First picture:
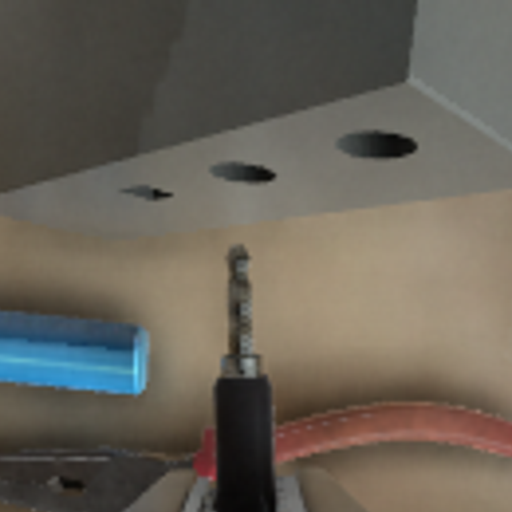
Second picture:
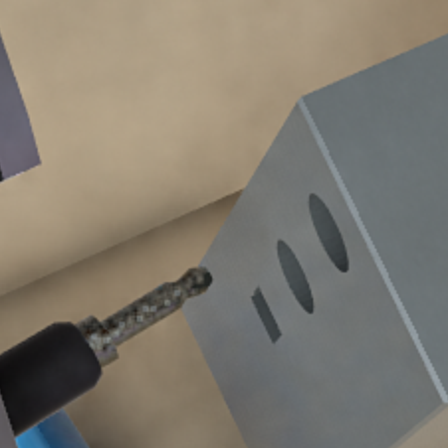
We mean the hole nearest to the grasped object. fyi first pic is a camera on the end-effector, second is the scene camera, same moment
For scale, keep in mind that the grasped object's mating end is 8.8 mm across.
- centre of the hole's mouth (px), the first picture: (242, 173)
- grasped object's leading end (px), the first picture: (237, 244)
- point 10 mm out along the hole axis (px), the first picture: (238, 252)
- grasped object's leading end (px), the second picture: (209, 273)
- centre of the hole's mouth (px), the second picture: (295, 276)
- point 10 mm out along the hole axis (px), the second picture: (218, 310)
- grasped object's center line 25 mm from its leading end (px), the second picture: (26, 384)
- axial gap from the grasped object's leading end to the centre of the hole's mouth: 9.9 mm
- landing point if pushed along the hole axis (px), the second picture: (286, 239)
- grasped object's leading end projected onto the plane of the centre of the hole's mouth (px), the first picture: (242, 161)
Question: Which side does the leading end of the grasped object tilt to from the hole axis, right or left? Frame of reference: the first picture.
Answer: left
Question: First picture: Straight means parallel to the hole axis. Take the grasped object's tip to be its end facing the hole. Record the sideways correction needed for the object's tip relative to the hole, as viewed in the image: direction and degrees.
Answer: Right, 6°
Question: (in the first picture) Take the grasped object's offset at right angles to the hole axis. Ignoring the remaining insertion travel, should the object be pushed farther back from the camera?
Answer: Yes.
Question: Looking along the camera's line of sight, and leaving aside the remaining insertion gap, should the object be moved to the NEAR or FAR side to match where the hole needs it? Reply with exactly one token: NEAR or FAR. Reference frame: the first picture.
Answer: FAR
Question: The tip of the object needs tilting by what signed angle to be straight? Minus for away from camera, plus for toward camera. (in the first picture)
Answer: -4°
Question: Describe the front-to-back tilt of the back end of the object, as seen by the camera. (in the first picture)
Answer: Leaning away from the camera
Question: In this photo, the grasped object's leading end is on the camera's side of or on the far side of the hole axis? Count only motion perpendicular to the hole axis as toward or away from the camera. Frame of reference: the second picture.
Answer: camera's side
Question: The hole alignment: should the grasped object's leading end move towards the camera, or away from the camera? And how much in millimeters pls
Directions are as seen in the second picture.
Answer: away, 3.5 mm
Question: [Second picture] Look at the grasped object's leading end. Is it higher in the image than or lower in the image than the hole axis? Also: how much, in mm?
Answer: higher, 4.4 mm
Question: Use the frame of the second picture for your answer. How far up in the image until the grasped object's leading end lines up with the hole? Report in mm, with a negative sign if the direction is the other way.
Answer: -4.4
